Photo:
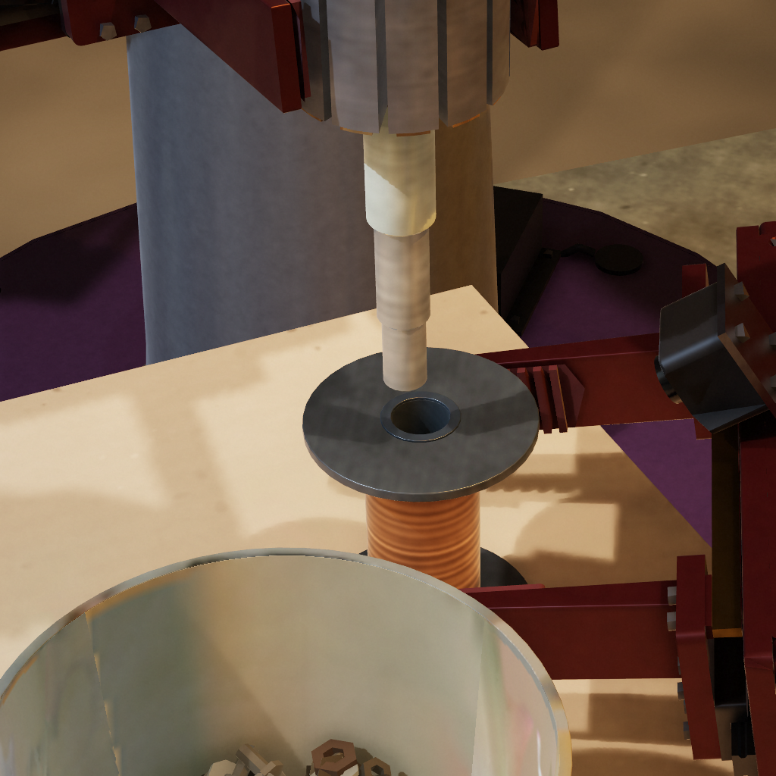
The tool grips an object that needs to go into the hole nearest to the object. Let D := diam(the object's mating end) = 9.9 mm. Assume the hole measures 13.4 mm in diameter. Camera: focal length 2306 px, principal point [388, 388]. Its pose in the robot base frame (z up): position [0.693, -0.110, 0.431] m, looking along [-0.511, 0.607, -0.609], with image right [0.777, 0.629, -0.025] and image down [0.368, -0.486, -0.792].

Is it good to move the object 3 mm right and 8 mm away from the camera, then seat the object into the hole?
Yes. It's already straight, so go ahead.
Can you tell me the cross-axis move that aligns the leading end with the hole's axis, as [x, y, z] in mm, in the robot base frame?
[-2.2, 8.0, 0.0]
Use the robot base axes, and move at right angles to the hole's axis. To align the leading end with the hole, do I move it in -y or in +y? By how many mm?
8 mm +y
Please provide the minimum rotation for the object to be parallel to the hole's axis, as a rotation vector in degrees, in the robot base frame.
[-1, -1, 0]
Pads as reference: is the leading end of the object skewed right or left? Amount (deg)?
0°
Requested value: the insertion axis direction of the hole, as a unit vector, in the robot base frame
[0.00, 0.00, -1.00]
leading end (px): [405, 380]
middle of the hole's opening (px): [420, 415]
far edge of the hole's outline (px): [420, 397]
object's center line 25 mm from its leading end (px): [403, 291]
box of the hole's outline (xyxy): [391, 397, 450, 434]
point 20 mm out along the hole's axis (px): [419, 346]
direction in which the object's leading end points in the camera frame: [0.02, 0.78, 0.62]
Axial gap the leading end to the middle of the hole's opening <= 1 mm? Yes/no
no
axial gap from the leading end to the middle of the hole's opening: 16 mm
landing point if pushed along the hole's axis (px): [406, 436]
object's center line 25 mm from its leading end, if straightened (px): [402, 290]
